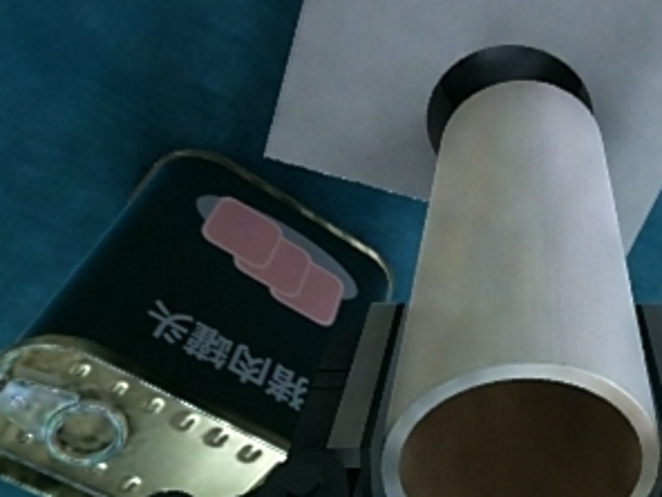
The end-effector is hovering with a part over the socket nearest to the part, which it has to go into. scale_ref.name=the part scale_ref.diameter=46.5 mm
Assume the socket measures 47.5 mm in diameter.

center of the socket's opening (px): (510, 122)
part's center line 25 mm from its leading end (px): (522, 206)
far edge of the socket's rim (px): (509, 193)

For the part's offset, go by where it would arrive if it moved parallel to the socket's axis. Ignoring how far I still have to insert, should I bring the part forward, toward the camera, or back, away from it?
I should bring it forward.

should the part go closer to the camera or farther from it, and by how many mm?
closer to the camera, 9.3 mm
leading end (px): (522, 154)
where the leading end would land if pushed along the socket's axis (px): (522, 150)
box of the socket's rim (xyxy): [426, 45, 593, 192]
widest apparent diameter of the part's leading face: 162 px
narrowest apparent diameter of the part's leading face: 140 px

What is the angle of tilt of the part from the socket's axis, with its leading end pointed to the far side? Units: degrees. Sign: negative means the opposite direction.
0

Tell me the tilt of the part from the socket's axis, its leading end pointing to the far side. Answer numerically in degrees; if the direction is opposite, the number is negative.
0
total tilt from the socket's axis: 0°
